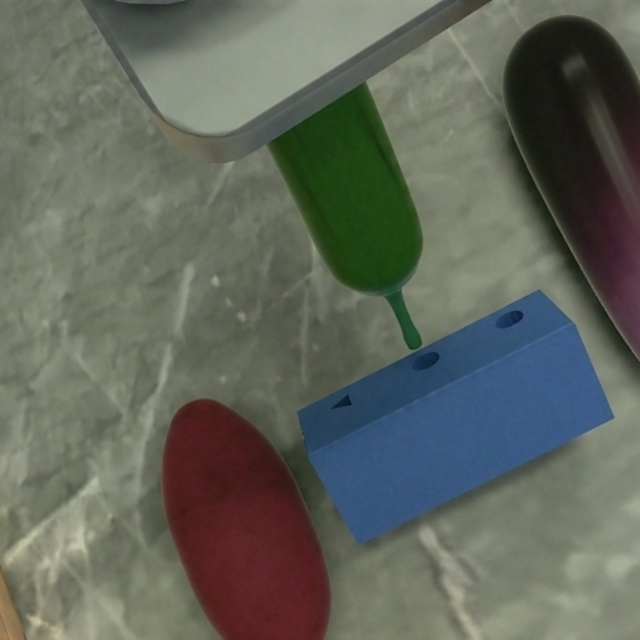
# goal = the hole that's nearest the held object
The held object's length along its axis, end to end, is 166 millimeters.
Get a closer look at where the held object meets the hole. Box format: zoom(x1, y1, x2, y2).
zoom(340, 260, 470, 390)
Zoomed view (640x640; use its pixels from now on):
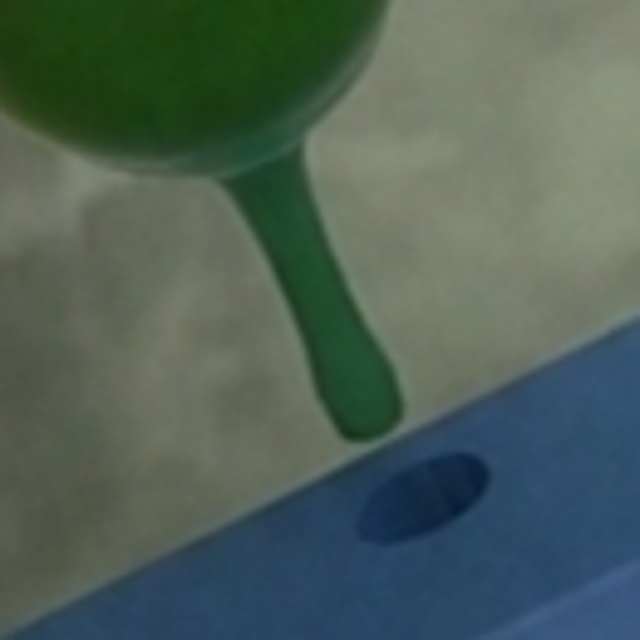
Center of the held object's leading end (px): (371, 418)
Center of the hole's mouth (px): (423, 498)
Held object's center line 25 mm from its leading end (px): (229, 99)
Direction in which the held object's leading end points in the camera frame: [0.37, 0.71, 0.60]
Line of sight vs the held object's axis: 50°
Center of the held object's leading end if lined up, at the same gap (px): (397, 445)
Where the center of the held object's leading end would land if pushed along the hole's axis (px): (396, 470)
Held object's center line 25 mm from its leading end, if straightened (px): (191, 55)
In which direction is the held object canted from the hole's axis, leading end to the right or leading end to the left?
Left
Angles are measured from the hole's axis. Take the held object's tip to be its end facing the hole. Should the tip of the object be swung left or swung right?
It should be swung right.
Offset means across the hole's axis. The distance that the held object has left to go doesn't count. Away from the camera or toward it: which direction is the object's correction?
Toward the camera.
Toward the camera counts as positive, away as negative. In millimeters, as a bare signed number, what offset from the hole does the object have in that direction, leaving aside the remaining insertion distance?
-4.9
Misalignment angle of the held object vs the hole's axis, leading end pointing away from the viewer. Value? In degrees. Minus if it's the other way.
15
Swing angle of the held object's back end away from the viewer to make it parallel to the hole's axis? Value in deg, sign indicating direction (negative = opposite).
15
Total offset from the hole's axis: 4.9 mm
